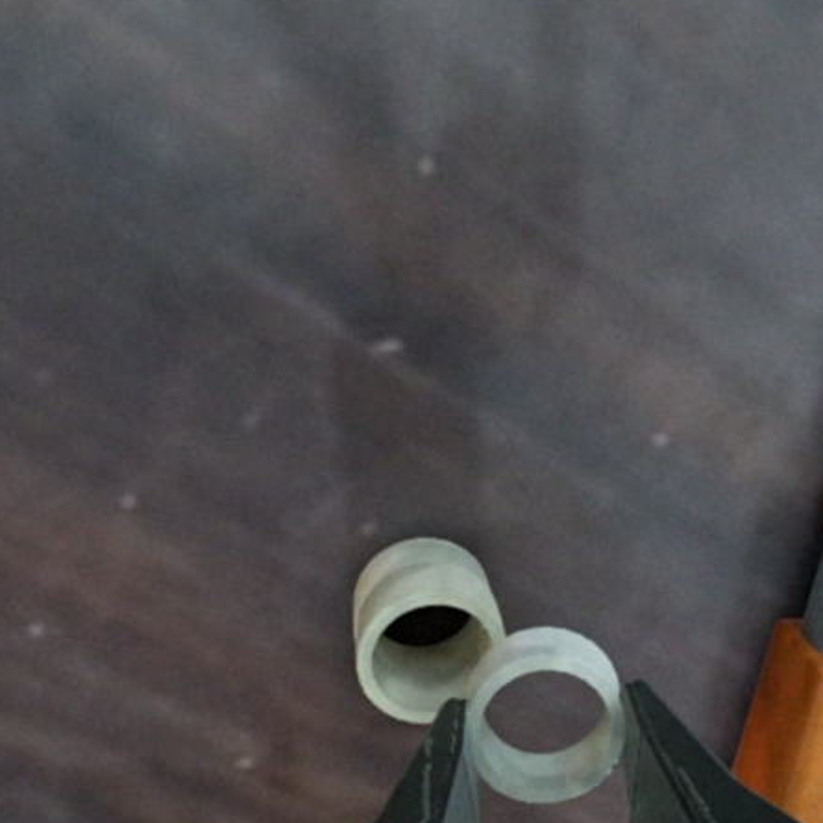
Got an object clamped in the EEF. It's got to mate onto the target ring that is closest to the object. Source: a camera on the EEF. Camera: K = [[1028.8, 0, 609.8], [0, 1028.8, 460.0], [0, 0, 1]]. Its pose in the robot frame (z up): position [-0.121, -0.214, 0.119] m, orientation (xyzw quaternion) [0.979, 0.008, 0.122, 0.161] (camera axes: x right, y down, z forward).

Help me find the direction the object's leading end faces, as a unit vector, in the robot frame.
[0.14, -0.09, -0.99]
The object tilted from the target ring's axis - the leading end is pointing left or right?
right
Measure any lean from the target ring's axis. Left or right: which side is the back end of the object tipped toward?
Left
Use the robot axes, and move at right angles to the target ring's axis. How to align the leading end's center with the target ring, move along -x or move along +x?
-x
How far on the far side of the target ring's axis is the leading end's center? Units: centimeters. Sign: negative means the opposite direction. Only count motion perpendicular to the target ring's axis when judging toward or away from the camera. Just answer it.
0.64
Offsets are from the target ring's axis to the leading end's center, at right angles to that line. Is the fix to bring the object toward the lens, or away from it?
Toward the lens, 6.4 mm.
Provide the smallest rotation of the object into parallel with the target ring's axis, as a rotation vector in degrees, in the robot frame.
[5, 8, 0]
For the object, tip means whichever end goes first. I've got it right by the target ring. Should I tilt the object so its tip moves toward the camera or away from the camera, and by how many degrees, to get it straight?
Tip toward the camera, 7.1°
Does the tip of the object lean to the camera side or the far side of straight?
It leans to the far side, by 7.1°.
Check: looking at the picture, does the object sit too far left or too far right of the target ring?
Too far right
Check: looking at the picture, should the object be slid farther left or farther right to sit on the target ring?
Farther left
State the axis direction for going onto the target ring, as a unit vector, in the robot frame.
[0.00, 0.00, -1.00]
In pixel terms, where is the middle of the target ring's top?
(433, 659)
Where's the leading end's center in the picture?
(543, 698)
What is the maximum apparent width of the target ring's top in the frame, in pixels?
153 px
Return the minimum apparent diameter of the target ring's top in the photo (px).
130 px
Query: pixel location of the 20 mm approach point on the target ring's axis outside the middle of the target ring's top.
(446, 739)
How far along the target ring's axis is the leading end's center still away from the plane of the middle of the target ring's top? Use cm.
0.73 cm
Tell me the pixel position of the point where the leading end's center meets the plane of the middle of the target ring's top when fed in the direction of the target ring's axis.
(534, 671)
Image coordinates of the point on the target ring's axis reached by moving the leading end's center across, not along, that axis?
(437, 686)
